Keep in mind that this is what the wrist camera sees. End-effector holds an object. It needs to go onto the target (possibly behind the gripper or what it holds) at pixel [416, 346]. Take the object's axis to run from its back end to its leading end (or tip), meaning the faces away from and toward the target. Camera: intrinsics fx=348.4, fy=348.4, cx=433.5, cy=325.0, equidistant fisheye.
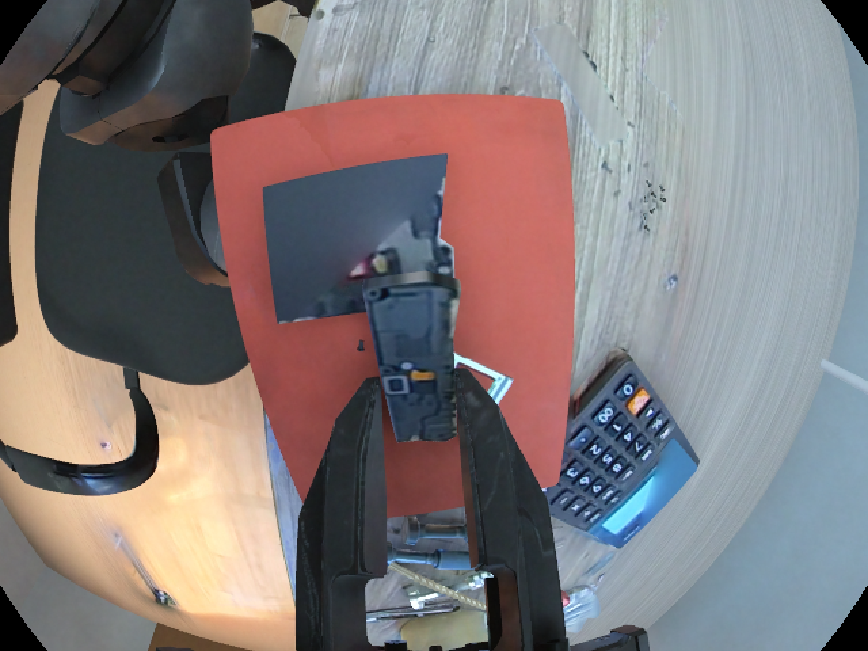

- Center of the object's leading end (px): [420, 374]
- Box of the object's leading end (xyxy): [365, 271, 459, 434]
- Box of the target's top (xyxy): [208, 95, 564, 526]
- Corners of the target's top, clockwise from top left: [208, 130], [564, 95], [559, 484], [311, 526]
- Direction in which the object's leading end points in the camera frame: [-0.06, -0.67, 0.74]
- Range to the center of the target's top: 11.4 cm
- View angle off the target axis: 22°
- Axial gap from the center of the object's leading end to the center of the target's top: 19.3 mm
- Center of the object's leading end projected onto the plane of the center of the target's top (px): [414, 348]

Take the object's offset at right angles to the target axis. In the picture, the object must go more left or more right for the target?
More right

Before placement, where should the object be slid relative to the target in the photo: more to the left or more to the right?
It should be slid more to the right.

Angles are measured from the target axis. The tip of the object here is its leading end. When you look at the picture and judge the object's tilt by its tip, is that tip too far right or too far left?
The tip is too far right.

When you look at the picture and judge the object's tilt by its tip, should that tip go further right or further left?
The tip should go further left.

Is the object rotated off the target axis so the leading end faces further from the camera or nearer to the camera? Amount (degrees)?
Nearer, 23°

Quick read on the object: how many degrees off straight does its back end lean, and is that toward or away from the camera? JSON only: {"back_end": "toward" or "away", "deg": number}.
{"back_end": "away", "deg": 23}

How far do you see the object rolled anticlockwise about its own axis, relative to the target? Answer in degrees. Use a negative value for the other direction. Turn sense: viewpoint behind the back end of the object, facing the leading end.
-1

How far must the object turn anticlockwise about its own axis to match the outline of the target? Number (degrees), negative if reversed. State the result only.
+1
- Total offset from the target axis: 1.0 mm
